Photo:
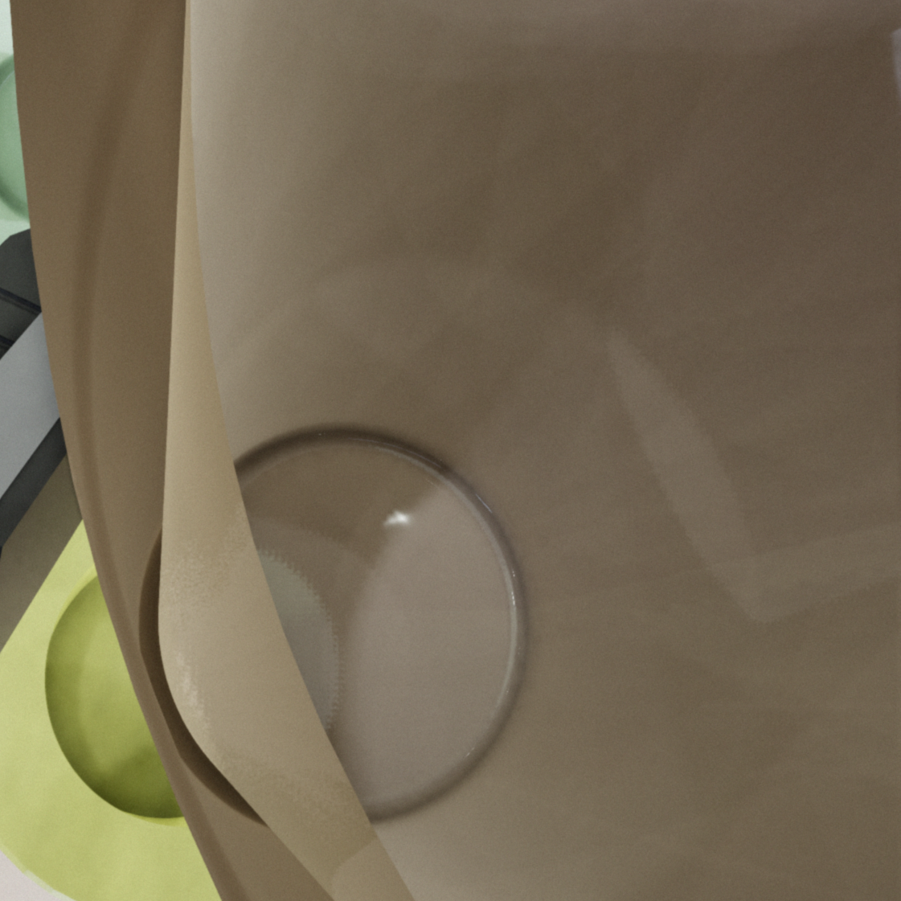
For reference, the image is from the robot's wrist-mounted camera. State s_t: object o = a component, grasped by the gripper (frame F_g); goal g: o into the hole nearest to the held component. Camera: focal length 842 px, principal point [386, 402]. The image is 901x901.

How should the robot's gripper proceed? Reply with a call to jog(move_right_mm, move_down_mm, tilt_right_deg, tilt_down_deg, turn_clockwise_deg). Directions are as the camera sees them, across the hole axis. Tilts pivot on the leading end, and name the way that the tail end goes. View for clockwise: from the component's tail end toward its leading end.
jog(-4.9, -1.4, 4, -2, 0)
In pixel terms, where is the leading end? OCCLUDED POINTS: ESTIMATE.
[349, 613]
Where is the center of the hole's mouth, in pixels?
[203, 662]
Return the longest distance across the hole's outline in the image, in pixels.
312 px
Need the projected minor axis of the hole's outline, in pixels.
293 px
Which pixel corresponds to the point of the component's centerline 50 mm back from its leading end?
[480, 557]
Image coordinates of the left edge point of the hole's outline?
[46, 655]
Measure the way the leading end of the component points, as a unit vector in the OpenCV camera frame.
[-0.32, 0.34, 0.88]
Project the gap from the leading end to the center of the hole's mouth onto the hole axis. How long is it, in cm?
Hard to tell from nearly end-on: roughly 9.20 to 11.60 cm. A look from the side would help.
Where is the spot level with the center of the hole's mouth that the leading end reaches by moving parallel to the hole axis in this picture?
[222, 668]
